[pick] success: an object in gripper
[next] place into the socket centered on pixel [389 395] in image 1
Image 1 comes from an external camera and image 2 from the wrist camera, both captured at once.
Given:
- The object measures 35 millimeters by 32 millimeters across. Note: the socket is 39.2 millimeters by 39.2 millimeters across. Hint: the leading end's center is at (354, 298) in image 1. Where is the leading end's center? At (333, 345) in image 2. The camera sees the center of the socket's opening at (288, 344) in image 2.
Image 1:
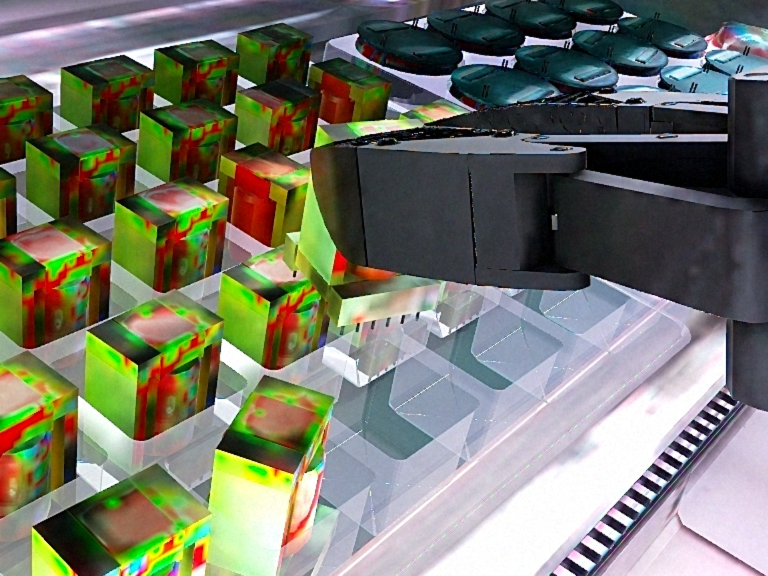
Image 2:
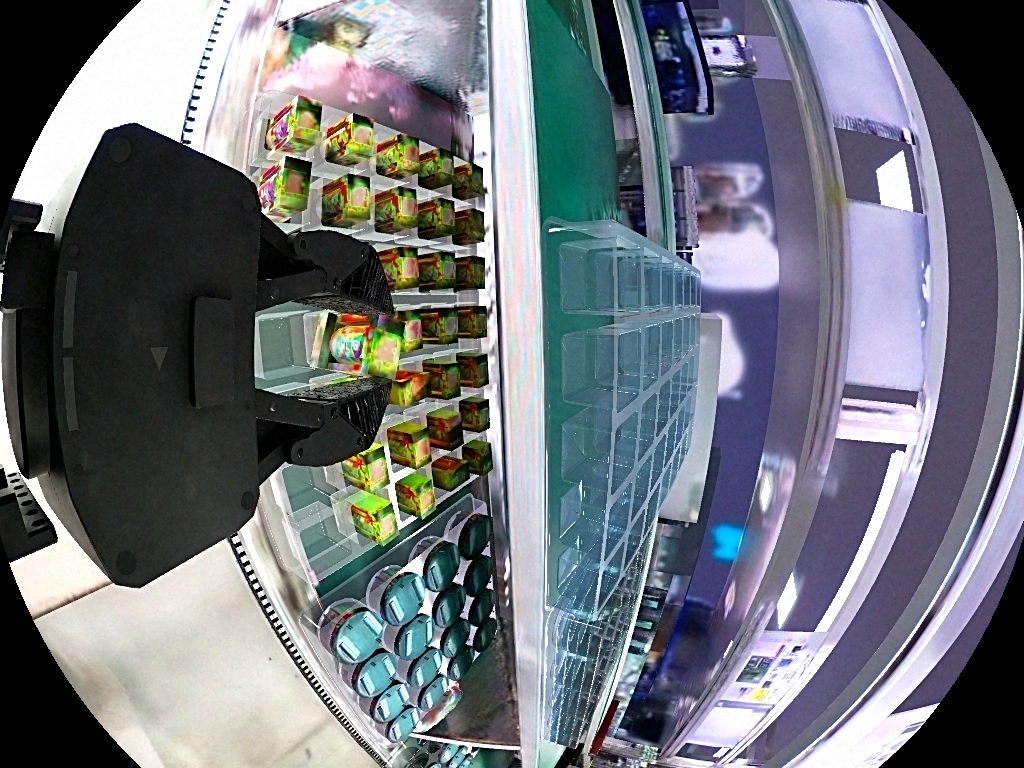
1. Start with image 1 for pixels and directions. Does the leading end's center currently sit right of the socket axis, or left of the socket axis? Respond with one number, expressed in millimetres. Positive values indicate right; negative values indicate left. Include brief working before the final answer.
Leading end at (354, 298), socket at (389, 395)
Gap along the axis ≈ 20.7 mm
Pushed straight in, it lands at (343, 354)
Its miss has a component of 54.3 px left
Scale that way ≈ 3.35 px/mm
Offset = 54.3 / 3.35 = 16.2 mm
Answer: -16.2
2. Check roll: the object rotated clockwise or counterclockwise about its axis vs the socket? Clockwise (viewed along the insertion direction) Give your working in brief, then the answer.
Across its leading end, its midline runs from (315, 304) to (391, 292)
Matched to the socket, that would run from (324, 312) to (382, 284)
So it's rolled about 20° clockwise
Answer: Clockwise
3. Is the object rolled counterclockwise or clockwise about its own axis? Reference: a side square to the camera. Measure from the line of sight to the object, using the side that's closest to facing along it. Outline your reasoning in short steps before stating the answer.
Across its leading end, its midline runs from (315, 304) to (391, 292)
Square to the camera, that would run from (311, 289) to (397, 307)
So it's rolled about 35° counterclockwise
Answer: Counterclockwise
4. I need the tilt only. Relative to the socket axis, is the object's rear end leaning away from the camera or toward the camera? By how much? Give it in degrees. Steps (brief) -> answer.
If it were straight, the object would be seen about 57° from end-on
It's seen about 57° from end-on
Its rear end leans 57 - 57 = 0°
Answer: 0°
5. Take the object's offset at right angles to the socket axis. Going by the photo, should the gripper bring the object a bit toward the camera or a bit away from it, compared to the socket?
A bit toward the camera, 15.0 mm.
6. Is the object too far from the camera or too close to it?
Too far from the camera, by 15.0 mm.
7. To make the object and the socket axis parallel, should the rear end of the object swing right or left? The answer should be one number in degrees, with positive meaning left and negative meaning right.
0
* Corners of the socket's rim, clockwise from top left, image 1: (292, 387), (381, 337), (483, 403), (399, 463)
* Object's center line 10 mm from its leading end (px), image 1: (360, 269)
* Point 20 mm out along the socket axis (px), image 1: (402, 340)
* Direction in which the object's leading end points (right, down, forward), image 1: [-0.18, 0.83, 0.53]
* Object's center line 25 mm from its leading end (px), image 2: (356, 346)
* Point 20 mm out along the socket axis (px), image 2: (303, 344)
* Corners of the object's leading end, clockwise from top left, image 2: (318, 319), (356, 331), (348, 370), (309, 361)
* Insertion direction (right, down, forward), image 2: [-0.87, -0.08, 0.48]
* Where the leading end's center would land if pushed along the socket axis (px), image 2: (317, 345)
